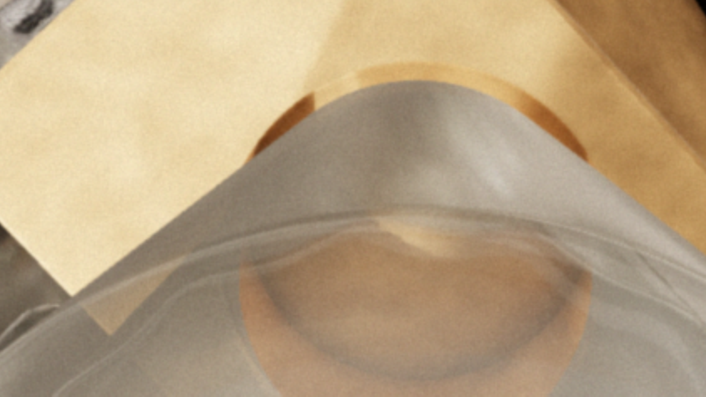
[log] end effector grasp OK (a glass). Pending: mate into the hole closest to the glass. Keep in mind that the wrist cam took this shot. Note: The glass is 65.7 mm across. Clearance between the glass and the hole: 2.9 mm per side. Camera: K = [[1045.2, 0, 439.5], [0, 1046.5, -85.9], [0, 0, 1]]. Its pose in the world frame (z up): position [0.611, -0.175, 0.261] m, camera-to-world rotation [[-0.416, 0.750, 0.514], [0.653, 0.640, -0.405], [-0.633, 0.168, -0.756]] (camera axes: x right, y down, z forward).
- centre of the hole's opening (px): (418, 256)
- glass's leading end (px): (416, 270)
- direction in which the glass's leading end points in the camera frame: [-0.02, 0.13, 0.99]
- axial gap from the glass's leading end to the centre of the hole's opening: 6.1 mm
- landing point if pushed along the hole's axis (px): (416, 256)

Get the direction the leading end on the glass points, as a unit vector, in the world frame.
[0.62, -0.33, -0.71]

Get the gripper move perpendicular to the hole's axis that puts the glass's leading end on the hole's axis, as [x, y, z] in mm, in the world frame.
[-0.1, 0.3, -0.2]

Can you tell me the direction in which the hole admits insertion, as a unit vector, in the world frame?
[0.47, -0.45, -0.76]

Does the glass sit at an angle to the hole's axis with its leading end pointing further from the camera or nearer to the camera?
further

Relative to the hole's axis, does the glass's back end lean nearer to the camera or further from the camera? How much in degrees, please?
11° nearer
